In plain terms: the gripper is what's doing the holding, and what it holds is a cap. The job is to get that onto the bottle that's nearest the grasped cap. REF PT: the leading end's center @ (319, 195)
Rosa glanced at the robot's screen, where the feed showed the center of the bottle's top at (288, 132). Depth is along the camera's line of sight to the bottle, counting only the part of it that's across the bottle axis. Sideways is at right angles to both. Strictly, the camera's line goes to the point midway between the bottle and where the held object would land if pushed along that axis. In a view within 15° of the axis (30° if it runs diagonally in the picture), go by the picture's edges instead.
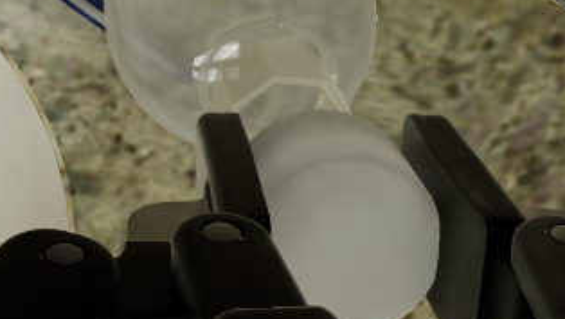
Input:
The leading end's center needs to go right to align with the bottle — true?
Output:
No

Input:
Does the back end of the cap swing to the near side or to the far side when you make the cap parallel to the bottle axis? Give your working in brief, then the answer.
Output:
Leading end at (319, 195)
10 mm back along its center line: (332, 222)
If it were straight, that would be at (335, 233)
The difference has a component of 10.7 px to the near side
At about 5.45 px/mm, that's 10.7 / 5.45 = 2.0 mm
Its back end leans asin(2.0 / 10) = 12° that way, so its leading end points to the far side
Answer: Far side

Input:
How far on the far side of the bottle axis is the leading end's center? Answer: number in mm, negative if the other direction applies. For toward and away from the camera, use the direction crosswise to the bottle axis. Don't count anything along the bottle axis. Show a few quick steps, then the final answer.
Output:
Leading end at (319, 195), bottle at (288, 132)
Gap along the axis ≈ 22.3 mm
Pushed straight on, it lands at (288, 122)
Its miss has a component of 8.4 px to the near side
Scale that way ≈ 4.74 px/mm
Offset = 8.4 / 4.74 = 1.8 mm
Answer: -1.8
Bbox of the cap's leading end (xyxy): [228, 109, 410, 278]
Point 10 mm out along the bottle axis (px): (301, 162)
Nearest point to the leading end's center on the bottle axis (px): (318, 205)
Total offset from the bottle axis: 1.9 mm
